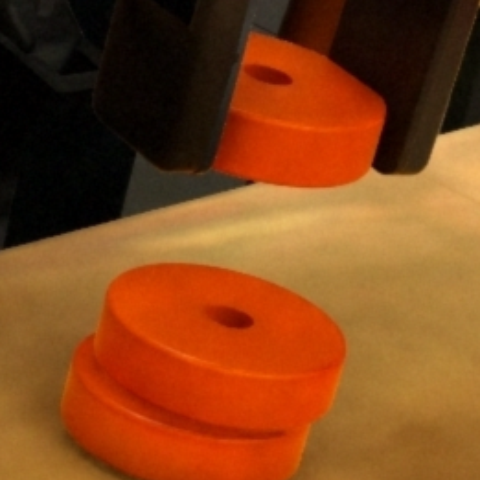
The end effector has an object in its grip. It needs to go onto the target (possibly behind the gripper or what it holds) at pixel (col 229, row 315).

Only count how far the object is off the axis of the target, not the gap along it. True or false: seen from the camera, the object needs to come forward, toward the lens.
True
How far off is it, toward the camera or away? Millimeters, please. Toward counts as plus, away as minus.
-1.6 mm
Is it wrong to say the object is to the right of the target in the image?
Yes
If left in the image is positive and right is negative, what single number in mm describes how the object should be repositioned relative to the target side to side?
-4.3 mm
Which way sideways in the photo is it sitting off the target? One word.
left
